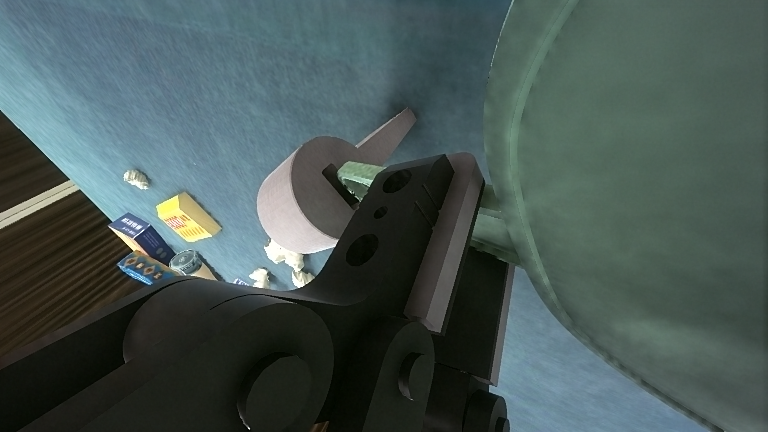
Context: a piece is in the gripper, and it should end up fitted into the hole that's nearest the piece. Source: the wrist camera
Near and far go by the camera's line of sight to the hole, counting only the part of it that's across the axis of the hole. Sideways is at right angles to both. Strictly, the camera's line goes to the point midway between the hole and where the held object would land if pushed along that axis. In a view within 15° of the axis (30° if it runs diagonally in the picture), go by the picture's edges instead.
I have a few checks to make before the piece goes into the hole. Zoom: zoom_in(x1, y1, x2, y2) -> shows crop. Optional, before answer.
zoom_in(300, 140, 400, 240)
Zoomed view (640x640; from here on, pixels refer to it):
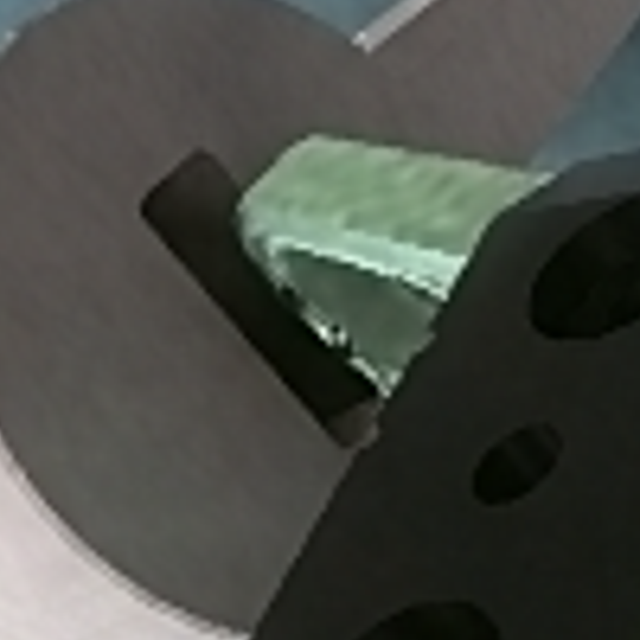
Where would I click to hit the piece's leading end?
[307, 262]
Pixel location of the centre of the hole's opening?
[275, 300]
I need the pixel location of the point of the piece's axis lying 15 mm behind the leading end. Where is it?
[426, 298]
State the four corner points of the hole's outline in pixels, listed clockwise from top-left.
[132, 206], [203, 142], [404, 386], [346, 456]
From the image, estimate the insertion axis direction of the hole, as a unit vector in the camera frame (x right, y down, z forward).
[-0.66, 0.24, 0.71]
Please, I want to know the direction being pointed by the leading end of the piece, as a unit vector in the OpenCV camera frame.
[-0.59, -0.24, 0.77]
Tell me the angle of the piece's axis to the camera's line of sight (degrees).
30.1 degrees
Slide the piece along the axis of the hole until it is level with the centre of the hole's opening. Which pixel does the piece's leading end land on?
[276, 279]
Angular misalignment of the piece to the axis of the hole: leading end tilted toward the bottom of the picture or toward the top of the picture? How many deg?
Up, 21.4 degrees
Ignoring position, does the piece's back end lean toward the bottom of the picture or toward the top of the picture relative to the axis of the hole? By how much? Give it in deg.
Down, 21.4 degrees
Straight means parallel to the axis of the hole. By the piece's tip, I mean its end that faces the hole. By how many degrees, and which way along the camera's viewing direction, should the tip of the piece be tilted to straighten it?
19.1° toward the camera
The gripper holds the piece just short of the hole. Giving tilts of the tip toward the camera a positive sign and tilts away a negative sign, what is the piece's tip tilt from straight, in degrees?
-19.1°
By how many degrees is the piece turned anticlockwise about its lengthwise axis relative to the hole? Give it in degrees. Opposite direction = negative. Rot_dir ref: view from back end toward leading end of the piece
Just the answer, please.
9.1
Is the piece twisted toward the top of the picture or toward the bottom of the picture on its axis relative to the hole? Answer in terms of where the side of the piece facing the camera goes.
Down
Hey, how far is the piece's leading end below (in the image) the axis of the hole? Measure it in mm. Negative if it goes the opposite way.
-1.2
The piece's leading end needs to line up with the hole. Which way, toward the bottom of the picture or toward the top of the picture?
Down
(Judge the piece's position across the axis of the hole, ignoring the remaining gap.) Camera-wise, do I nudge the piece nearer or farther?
nearer
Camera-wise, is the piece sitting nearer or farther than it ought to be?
farther
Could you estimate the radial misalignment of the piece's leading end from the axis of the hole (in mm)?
1.6 mm
